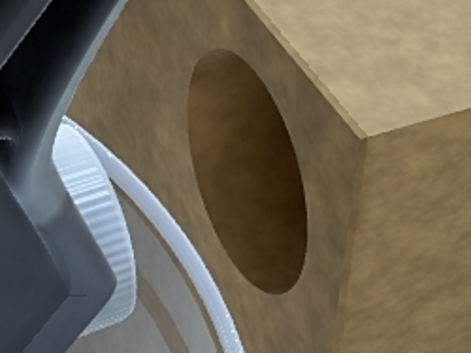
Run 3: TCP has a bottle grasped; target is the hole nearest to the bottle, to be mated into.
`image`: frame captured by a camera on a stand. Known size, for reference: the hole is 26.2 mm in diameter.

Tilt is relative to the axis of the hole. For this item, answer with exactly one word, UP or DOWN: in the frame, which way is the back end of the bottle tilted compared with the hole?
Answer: DOWN
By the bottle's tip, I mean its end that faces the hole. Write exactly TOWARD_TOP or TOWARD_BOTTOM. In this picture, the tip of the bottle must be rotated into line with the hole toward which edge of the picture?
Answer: TOWARD_BOTTOM
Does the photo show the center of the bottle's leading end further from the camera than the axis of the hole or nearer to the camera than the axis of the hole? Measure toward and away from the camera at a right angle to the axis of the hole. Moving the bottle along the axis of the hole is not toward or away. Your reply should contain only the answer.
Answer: Further
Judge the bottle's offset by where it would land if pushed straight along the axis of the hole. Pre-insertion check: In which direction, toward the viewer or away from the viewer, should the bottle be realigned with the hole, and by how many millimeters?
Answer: Toward the viewer, 2 mm
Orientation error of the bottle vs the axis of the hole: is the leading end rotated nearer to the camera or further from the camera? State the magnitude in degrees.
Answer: 4° nearer
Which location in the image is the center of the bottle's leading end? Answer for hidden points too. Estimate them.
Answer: (95,219)
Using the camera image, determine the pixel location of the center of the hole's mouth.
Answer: (245,172)
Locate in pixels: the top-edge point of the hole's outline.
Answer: (210,49)
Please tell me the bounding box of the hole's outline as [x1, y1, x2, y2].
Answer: [187, 48, 307, 294]
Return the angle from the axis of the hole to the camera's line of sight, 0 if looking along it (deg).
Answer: 66
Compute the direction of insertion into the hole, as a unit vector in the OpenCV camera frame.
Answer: [0.88, -0.25, 0.41]
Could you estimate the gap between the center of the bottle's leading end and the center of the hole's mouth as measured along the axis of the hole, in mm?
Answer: 17
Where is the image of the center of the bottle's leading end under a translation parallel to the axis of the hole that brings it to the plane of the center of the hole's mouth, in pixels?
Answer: (240,178)
